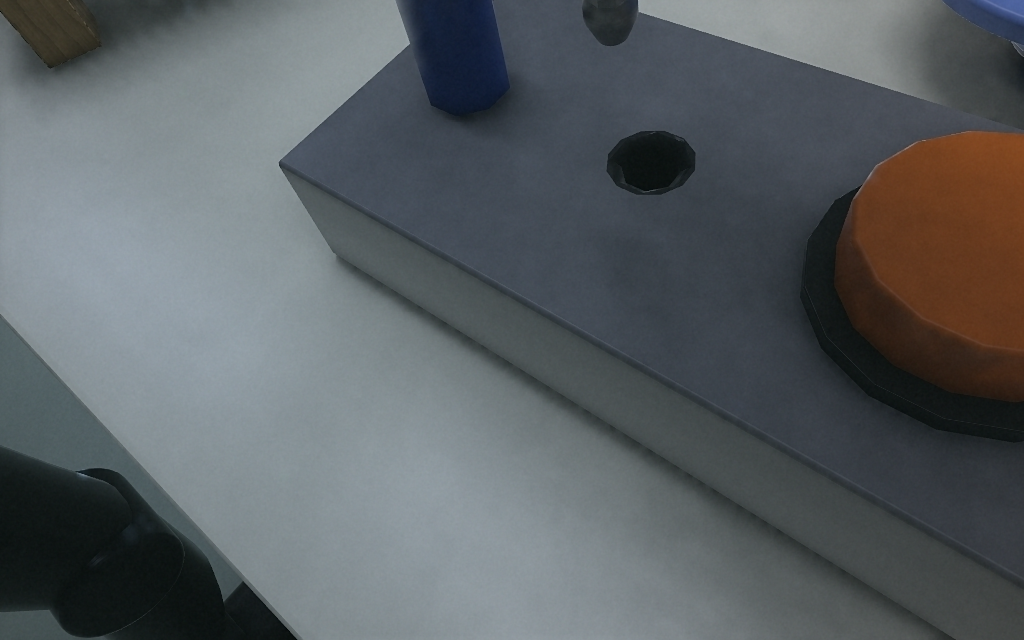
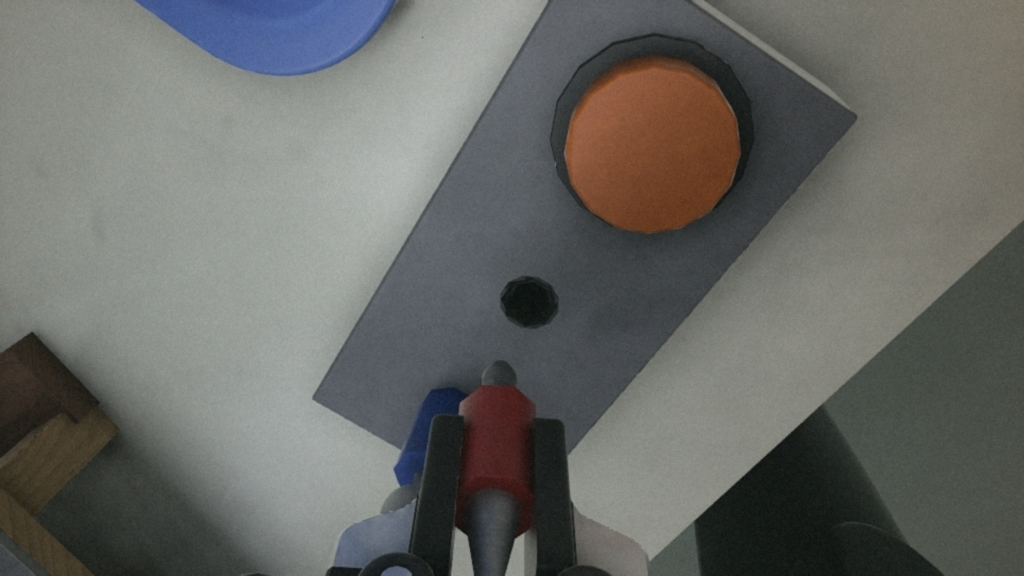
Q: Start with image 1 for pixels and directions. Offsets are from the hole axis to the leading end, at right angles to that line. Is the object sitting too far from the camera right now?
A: Yes
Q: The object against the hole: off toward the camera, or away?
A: away
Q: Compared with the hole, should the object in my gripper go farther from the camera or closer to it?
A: It should go closer to the camera.
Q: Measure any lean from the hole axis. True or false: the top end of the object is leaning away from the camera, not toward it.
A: False
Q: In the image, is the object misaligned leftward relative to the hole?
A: Yes
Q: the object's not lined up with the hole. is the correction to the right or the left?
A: to the right
